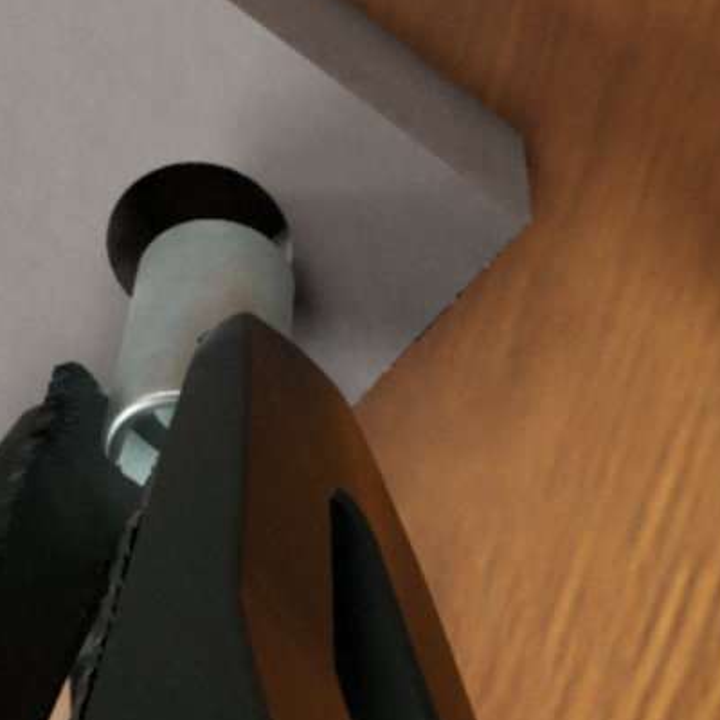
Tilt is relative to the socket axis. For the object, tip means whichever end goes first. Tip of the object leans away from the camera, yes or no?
No
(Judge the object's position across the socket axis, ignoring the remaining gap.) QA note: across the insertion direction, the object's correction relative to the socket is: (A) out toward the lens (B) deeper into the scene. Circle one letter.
A
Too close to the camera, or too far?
Too far.
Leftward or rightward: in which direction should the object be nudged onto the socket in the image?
Leftward
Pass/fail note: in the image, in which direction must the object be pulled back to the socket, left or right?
Left
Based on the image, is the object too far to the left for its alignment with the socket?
No
